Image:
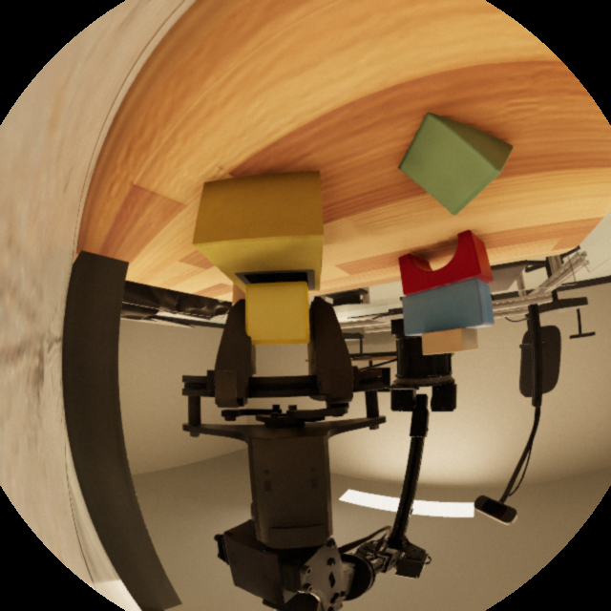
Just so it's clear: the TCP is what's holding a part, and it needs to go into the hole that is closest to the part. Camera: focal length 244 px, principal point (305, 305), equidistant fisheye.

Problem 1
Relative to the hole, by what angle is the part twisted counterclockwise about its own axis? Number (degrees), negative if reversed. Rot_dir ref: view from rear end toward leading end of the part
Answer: 0

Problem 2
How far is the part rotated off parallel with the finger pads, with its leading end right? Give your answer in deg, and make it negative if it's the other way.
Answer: 0

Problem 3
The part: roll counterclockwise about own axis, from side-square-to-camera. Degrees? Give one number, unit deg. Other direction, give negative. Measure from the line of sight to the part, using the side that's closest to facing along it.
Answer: 8

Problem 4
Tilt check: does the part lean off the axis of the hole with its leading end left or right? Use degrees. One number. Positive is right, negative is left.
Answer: -1

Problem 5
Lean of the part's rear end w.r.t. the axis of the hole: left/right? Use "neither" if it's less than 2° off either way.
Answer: neither

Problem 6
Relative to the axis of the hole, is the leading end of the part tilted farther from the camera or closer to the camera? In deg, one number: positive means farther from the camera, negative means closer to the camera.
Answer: -3

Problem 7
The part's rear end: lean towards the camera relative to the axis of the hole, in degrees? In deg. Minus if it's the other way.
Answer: -3

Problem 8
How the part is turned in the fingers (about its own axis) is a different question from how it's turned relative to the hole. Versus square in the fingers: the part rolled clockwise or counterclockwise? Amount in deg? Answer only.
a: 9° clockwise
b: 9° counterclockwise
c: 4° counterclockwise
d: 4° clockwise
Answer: b
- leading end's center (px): (279, 287)
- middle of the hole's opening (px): (278, 282)
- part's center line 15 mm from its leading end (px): (280, 316)
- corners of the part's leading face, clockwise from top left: (245, 283), (307, 280), (308, 291), (258, 293)
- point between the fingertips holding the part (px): (280, 306)
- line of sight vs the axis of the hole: 73°
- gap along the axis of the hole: 3.1 mm
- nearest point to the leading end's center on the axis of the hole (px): (278, 287)
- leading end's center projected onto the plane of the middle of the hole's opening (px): (279, 281)
